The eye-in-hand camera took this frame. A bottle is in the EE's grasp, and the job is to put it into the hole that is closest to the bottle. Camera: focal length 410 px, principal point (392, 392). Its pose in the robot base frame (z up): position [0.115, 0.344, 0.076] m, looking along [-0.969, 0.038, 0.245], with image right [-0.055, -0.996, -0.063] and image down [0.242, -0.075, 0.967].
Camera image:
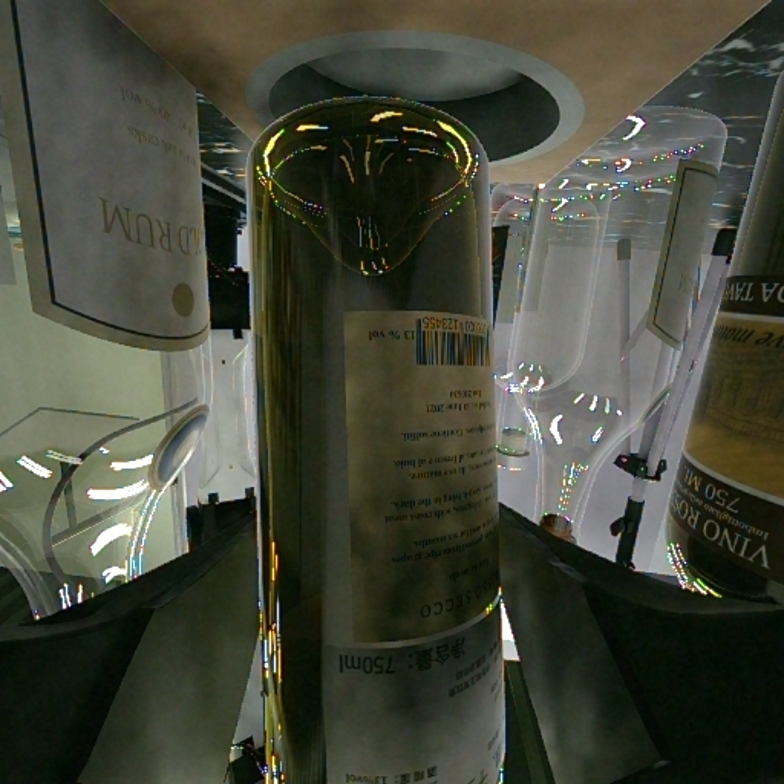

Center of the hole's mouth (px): (412, 126)
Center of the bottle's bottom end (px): (368, 172)
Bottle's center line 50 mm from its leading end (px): (373, 325)
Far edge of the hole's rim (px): (405, 166)
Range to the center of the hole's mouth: 14.0 cm
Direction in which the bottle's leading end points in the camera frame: [-0.03, -1.00, 0.00]
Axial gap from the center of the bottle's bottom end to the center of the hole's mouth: 9 mm
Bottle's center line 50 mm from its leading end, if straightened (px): (361, 326)
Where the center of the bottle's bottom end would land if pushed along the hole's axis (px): (370, 141)
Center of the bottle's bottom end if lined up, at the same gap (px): (410, 161)

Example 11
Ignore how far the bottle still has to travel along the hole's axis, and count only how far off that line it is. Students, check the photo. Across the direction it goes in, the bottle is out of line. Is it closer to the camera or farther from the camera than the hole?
Farther

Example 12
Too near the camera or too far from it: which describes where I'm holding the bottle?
Too far from it.

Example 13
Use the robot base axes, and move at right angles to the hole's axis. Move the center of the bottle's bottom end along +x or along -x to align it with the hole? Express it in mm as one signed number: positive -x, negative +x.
-14

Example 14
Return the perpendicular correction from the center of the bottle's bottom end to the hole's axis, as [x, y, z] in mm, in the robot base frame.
[13.8, -13.8, 0.0]

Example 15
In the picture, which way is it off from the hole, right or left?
left

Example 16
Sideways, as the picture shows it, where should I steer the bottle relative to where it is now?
Further right

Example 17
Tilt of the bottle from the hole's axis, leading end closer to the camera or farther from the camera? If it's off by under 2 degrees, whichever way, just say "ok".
Farther

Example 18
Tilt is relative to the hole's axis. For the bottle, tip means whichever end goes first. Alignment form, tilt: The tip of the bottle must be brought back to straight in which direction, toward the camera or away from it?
The tip must be brought back 15° toward the camera.

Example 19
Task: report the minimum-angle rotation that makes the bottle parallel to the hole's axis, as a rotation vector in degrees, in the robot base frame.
[-6, -14, 0]

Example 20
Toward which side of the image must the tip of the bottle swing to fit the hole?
Right

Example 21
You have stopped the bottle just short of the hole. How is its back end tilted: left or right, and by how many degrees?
Right, 5°

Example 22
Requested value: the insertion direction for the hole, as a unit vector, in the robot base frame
[0.00, 0.00, -1.00]
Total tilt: 15 degrees
